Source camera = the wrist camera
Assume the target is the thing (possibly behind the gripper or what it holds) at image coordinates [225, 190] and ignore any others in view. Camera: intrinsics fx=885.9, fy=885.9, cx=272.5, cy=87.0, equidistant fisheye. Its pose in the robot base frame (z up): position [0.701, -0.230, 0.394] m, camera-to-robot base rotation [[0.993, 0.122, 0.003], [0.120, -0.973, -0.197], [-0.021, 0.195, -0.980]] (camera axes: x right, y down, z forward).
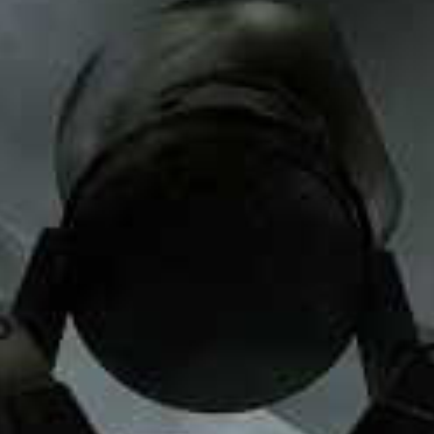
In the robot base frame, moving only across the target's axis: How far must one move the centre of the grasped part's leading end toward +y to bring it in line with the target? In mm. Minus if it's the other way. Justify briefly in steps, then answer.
Move to the right ≈ -1.4 mm, along [0.99, -0.11, 0.00]
Move further from the camera ≈ -3.6 mm, along [-0.11, -0.99, 0.00]
y: -1.4 × -0.11 + -3.6 × -0.99 = 3.7 mm
=> 3.7
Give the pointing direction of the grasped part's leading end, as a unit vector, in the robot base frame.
[-0.08, 0.02, -1.00]
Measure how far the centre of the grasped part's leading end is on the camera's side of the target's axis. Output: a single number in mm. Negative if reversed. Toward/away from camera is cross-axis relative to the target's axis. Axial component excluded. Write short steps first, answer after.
Leading end at (215, 255), target at (225, 190)
Gap along the axis ≈ 38.7 mm
Pushed straight on, it lands at (227, 203)
Its miss has a component of 12.2 px further from the camera
Scale that way ≈ 3.41 px/mm
Offset = 12.2 / 3.41 = 3.6 mm
=> -3.6
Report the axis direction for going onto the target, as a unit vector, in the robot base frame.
[0.00, 0.00, -1.00]
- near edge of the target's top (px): (250, 80)
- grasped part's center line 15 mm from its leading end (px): (215, 282)
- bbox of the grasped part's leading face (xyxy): [61, 102, 371, 388]
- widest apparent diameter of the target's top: 227 px
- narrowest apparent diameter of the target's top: 211 px
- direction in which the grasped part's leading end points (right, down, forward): [-0.06, -0.22, 0.97]
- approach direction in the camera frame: [0.02, -0.20, 0.98]
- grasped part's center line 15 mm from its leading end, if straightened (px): (210, 280)
